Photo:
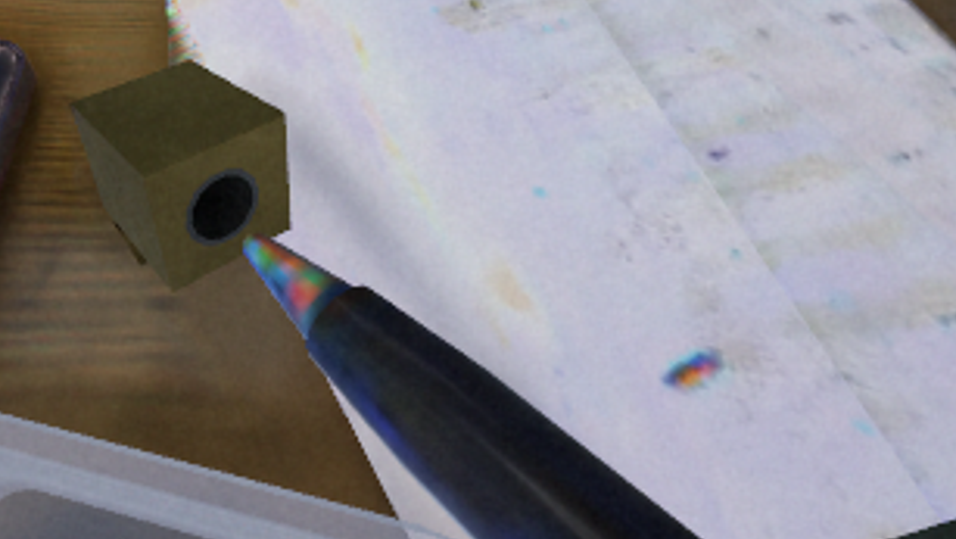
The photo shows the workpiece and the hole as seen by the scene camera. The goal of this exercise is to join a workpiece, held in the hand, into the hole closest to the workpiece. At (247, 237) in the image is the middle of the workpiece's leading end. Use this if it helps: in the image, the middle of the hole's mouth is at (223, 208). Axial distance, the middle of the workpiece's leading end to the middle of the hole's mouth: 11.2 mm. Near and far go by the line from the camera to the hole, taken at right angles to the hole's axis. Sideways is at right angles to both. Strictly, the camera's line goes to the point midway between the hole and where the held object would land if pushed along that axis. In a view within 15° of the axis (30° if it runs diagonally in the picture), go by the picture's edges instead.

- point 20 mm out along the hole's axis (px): (305, 281)
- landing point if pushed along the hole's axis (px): (205, 199)
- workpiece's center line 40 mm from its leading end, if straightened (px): (518, 481)
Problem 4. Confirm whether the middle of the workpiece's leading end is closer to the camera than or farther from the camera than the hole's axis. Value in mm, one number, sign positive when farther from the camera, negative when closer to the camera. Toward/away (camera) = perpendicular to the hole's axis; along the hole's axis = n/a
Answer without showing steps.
-4
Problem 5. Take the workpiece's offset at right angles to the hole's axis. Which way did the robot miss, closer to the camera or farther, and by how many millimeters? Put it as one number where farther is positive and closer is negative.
-4 mm
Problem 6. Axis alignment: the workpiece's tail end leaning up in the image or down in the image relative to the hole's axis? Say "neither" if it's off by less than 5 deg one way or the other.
neither
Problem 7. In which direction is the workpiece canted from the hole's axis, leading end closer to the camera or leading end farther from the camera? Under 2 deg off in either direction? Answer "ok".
ok
